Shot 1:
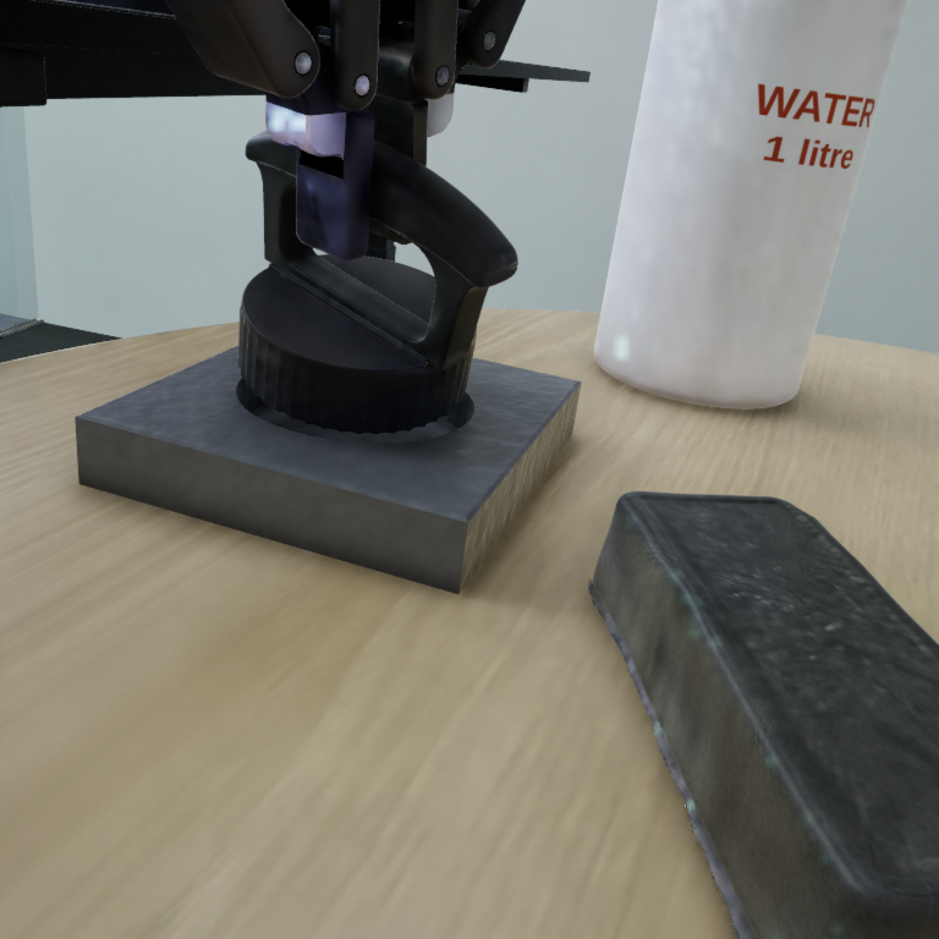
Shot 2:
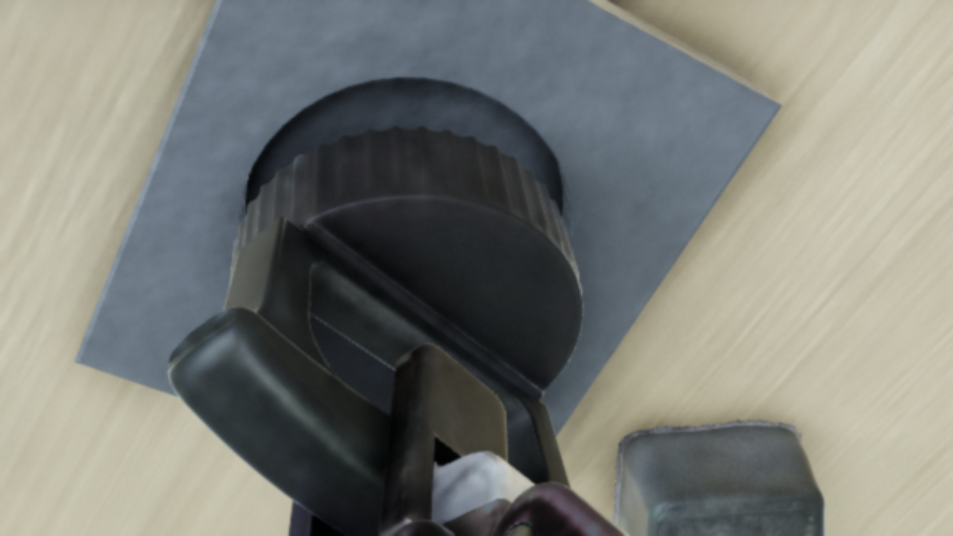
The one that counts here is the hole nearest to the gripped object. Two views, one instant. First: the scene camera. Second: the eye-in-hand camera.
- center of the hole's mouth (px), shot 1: (357,395)
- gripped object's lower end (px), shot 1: (354,367)
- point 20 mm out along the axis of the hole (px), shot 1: (361,332)
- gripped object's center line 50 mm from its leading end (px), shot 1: (370,211)
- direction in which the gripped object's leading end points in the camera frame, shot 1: [-0.16, 0.78, 0.61]
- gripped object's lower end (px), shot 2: (403,264)
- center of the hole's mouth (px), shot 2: (408,240)
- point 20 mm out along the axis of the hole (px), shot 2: (411,285)
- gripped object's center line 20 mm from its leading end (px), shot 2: (408,332)
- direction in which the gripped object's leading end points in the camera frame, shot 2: [-0.10, -0.66, 0.74]
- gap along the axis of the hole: 9 mm
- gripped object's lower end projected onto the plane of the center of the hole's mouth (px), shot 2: (402,244)
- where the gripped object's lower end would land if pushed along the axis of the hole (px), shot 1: (352,396)
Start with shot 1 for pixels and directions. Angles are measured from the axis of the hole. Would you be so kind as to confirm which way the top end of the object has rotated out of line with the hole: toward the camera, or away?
Toward
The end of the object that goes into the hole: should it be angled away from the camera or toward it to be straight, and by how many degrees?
Toward the camera, 13°
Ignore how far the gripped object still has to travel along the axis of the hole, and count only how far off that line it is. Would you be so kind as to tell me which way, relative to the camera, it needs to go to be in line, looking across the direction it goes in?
Away from the camera
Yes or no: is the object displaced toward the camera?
Yes
